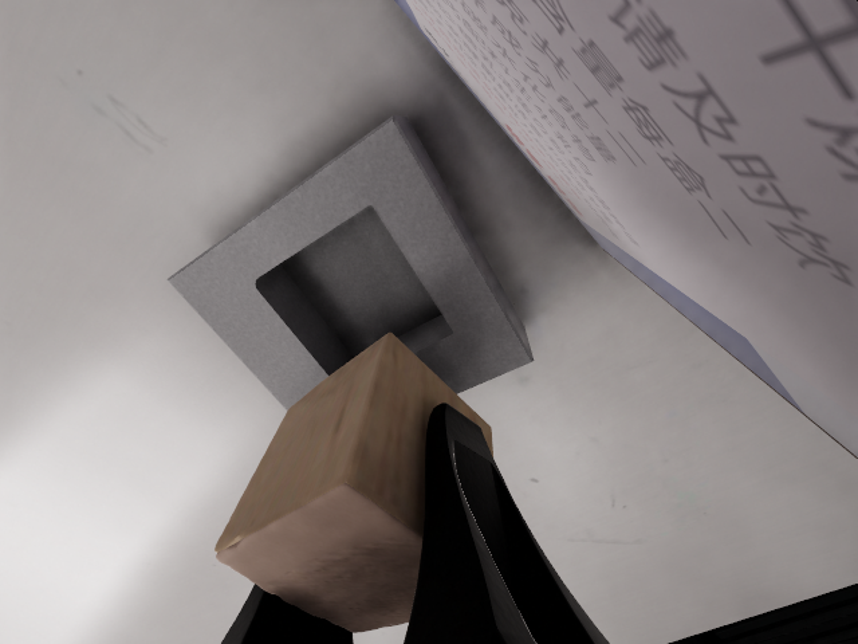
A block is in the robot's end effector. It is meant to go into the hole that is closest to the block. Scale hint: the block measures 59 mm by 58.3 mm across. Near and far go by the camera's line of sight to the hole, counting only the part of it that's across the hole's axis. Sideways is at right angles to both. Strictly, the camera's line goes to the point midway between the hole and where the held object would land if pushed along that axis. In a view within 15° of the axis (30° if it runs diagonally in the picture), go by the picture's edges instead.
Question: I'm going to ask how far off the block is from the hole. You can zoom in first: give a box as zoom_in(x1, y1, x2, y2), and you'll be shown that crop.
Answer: zoom_in(110, 124, 630, 644)
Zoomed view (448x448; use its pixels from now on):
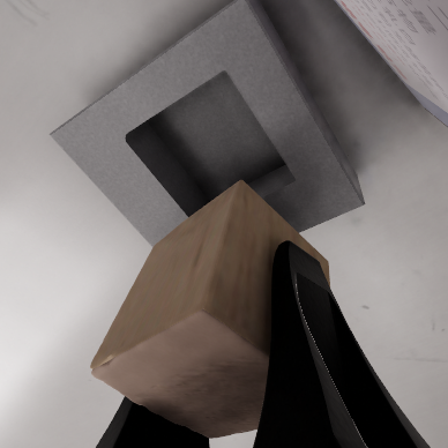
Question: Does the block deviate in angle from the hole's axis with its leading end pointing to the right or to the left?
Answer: left
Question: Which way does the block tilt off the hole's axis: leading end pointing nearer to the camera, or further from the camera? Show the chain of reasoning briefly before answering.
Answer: Leading end at (240, 251)
50 mm back along its center line: (215, 360)
If it were straight, that would be at (212, 352)
The difference has a component of 7.4 px further from the camera
At about 1.9 px/mm, that's 7.4 / 1.9 = 3.9 mm
Its back end leans asin(3.9 / 50) = 4° that way, so its leading end points nearer to the camera
So: nearer
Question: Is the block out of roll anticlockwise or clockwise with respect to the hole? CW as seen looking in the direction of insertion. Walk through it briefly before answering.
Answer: Across its leading end, its midline runs from (193, 212) to (280, 286)
Matched to the hole, that would run from (201, 208) to (273, 289)
So it's rolled about 9° anticlockwise
So: anticlockwise
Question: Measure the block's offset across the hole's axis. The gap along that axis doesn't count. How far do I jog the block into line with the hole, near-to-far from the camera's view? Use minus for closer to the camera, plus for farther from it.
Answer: -29.1 mm
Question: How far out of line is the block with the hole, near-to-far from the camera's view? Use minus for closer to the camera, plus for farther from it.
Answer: +29.1 mm
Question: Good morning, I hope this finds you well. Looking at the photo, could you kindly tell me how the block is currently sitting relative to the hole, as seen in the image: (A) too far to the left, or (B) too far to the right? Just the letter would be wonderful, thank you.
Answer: B
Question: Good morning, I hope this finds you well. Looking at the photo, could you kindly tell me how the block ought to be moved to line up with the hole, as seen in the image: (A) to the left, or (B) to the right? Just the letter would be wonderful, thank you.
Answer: A
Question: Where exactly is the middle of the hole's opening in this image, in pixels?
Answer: (209, 158)
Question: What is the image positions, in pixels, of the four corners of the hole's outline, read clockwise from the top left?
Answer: (121, 136), (224, 69), (296, 180), (197, 228)
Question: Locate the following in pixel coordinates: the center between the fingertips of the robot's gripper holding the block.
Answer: (234, 289)
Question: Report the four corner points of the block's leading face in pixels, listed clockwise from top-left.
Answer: (152, 242), (241, 177), (329, 261), (238, 307)
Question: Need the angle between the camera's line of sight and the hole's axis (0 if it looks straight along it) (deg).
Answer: 30 deg
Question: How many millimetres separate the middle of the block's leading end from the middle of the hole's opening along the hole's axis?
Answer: 19.1 mm
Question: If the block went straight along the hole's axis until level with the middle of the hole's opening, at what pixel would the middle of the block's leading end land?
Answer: (246, 227)
